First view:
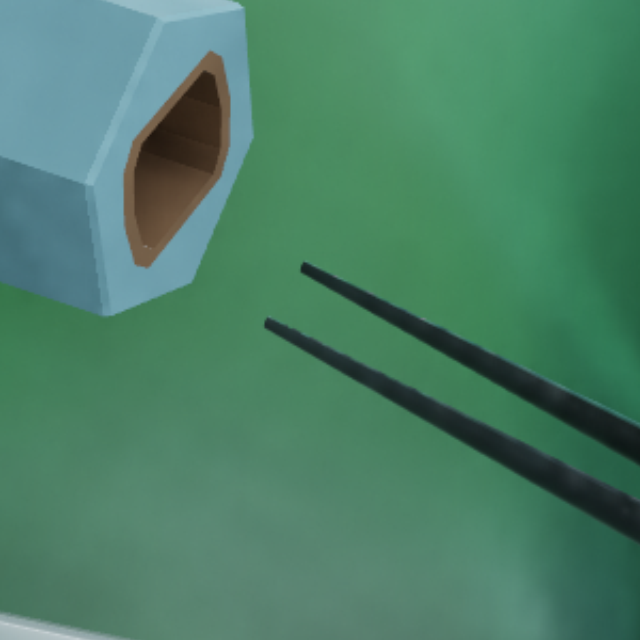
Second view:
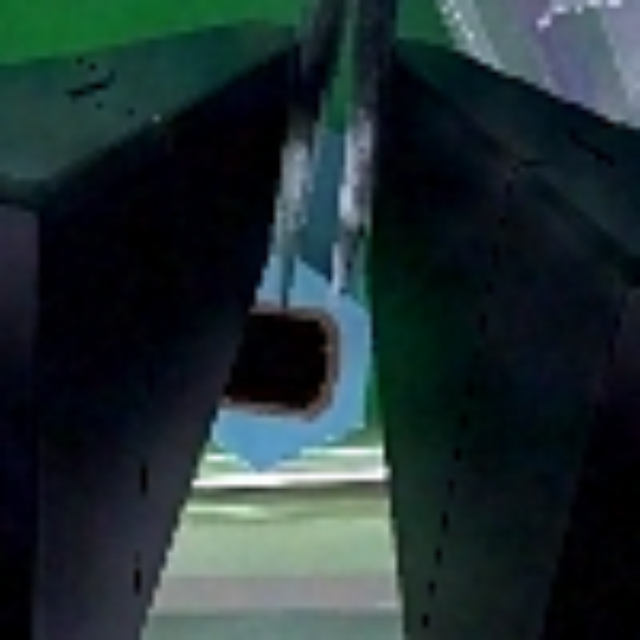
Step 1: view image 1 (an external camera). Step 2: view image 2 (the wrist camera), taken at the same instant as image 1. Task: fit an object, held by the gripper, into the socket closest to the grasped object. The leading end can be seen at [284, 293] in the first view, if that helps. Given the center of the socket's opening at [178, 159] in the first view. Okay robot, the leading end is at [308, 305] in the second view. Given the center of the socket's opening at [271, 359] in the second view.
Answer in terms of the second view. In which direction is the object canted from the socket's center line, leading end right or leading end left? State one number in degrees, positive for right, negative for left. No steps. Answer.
-2
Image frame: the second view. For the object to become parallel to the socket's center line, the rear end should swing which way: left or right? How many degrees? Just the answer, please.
left, 2 degrees
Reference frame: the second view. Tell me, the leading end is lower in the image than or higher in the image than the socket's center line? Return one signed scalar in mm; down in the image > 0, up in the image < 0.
-6.6
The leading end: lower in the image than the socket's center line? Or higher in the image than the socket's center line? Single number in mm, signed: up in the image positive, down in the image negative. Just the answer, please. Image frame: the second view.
6.6
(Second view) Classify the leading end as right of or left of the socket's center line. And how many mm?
right, 4.5 mm
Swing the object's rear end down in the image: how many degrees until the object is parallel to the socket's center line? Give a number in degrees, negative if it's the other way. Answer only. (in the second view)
15
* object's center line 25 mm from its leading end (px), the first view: [560, 441]
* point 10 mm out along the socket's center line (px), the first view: [294, 197]
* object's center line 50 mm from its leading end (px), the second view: [328, 159]
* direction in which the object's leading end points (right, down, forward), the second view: [-0.04, 0.28, 0.96]
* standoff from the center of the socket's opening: 10.7 mm
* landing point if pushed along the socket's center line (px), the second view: [308, 304]
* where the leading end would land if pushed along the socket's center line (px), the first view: [163, 253]
